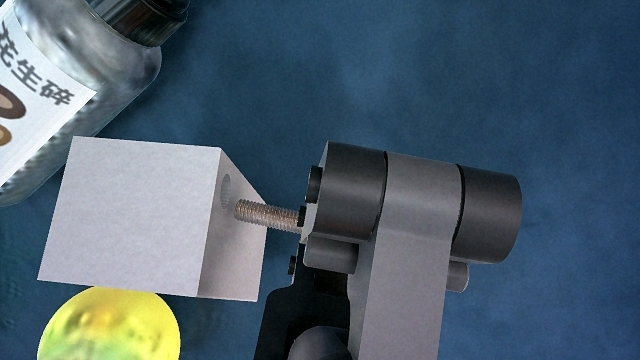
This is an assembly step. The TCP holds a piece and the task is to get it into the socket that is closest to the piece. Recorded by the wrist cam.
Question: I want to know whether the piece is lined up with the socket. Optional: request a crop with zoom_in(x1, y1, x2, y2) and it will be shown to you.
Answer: zoom_in(210, 150, 310, 250)
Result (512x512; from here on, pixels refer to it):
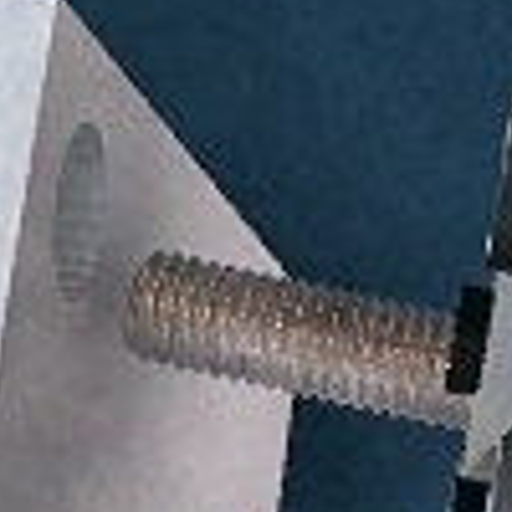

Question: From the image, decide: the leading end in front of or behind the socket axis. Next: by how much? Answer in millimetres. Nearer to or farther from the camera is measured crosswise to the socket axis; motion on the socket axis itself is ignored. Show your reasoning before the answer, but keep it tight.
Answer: Leading end at (136, 301), socket at (80, 211)
Gap along the axis ≈ 3.0 mm
Pushed straight in, it lands at (93, 297)
Its miss has a component of 21.4 px away from the viewer
Scale that way ≈ 4.15 px/mm
Offset = 21.4 / 4.15 = 5.2 mm
=> 5.2 mm behind

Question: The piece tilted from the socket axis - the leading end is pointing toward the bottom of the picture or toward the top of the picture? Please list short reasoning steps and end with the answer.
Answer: Leading end at (136, 301)
20 mm back along its center line: (422, 364)
If it were straight, that would be at (426, 328)
The difference has a component of 36.8 px toward the bottom of the picture
At about 14.82 px/mm, that's 36.8 / 14.82 = 2.5 mm
Its rear end leans asin(2.5 / 20) = 7° that way, so its leading end points toward the top of the picture
=> up

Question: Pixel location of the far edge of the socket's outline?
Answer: (105, 215)

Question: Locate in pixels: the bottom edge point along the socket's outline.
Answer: (71, 302)

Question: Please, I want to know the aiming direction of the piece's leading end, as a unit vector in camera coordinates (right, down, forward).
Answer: [-0.98, -0.21, 0.02]

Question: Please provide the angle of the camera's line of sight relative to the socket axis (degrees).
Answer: 74
